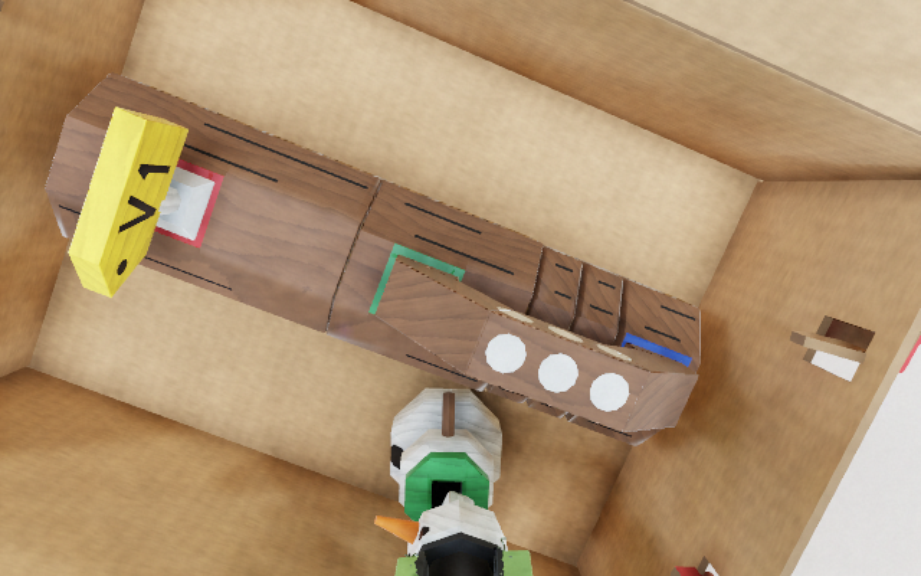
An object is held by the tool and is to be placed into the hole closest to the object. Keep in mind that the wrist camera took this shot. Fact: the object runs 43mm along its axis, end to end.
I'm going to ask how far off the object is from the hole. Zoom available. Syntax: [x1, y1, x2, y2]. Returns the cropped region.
[380, 426, 530, 576]
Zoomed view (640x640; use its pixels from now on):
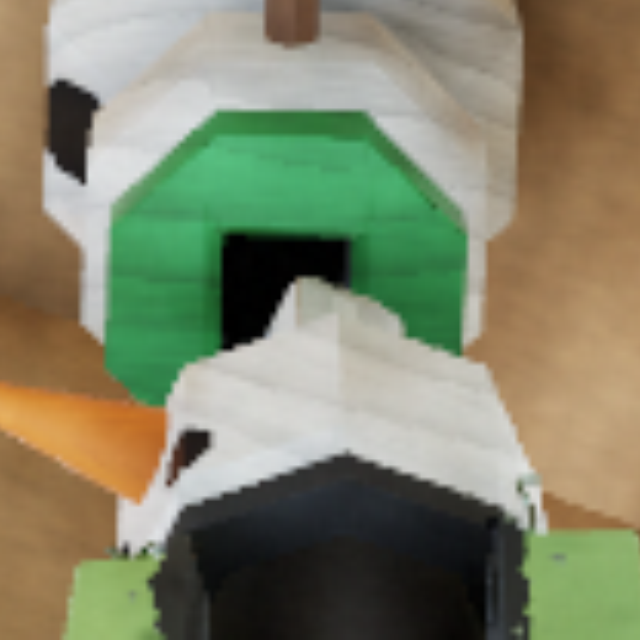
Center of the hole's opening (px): [285, 304]
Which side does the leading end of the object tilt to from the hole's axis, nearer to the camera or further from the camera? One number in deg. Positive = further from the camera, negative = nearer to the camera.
-9
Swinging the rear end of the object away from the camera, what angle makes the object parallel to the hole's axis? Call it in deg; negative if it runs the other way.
-9
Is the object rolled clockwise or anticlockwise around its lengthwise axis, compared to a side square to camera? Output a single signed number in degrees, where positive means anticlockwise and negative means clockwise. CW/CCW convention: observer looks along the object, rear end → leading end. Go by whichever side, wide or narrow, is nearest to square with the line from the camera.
-26
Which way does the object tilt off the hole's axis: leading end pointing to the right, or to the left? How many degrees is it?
0°
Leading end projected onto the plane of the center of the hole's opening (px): [321, 292]
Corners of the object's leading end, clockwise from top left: [298, 263], [388, 295], [347, 372], [258, 340]
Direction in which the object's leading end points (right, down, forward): [-0.04, -0.31, 0.95]
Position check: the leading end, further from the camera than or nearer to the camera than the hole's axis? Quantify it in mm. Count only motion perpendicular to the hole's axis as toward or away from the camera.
1 mm nearer
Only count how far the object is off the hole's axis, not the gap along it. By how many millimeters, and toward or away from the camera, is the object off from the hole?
1 mm toward the camera.
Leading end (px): [323, 318]
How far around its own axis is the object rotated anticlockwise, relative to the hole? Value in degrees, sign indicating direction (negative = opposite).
-22
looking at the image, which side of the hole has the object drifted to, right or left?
right
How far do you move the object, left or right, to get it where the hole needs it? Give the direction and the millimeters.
3 mm left
